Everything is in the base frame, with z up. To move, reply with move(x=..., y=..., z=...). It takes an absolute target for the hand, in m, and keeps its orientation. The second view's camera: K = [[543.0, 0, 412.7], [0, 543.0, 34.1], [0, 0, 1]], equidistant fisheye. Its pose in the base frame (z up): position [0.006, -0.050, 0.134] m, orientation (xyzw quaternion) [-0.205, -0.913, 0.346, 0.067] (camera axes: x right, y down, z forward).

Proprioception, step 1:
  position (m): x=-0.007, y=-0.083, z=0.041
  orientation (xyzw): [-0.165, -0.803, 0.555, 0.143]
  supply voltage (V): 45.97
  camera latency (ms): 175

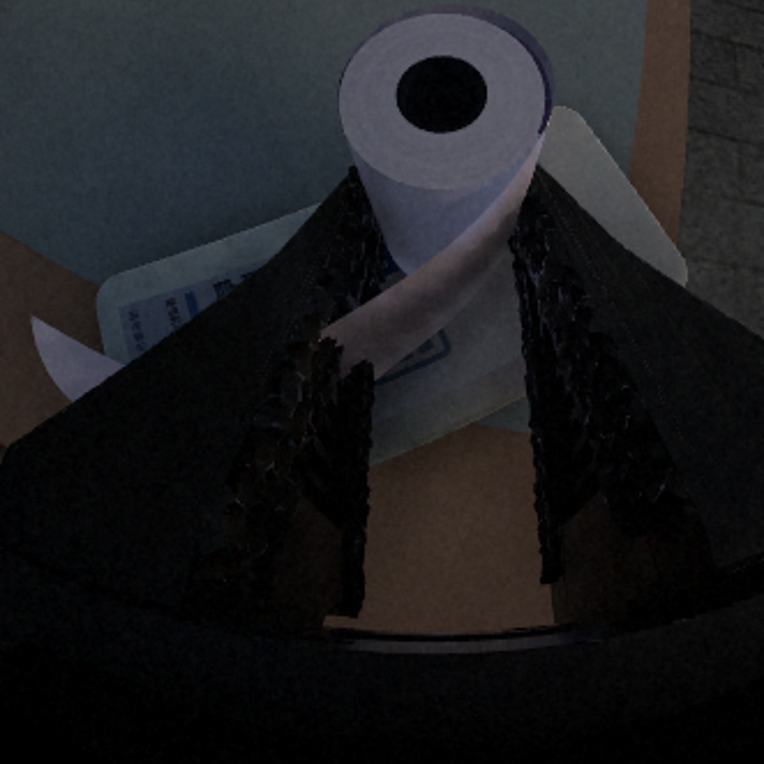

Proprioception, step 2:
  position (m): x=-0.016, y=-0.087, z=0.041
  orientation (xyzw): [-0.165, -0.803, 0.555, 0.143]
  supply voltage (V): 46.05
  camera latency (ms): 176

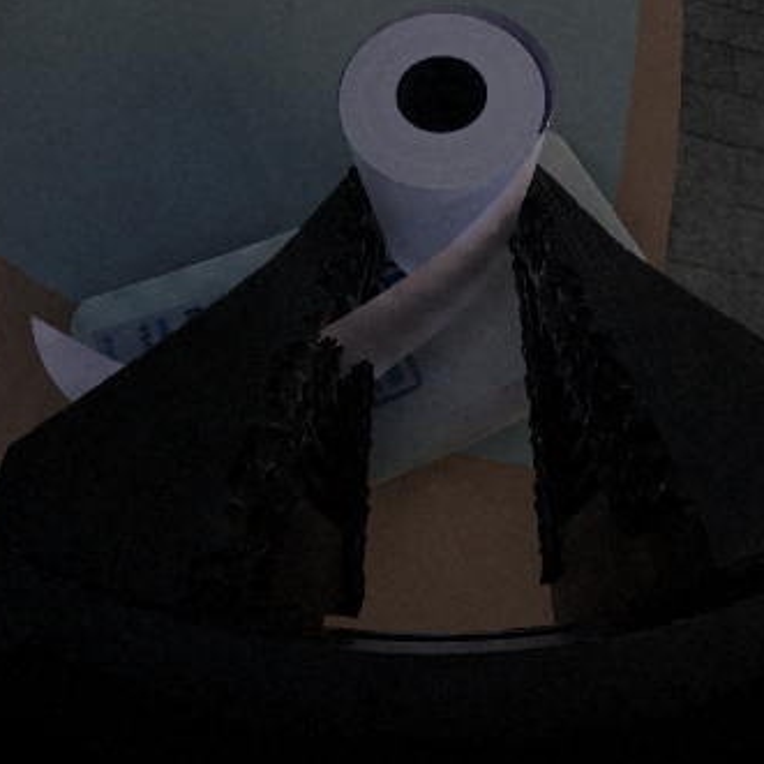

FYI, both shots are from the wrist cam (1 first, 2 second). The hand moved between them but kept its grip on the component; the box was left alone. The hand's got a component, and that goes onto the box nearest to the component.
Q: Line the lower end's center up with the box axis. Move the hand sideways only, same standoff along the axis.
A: move(x=-0.010, y=-0.086, z=0.041)
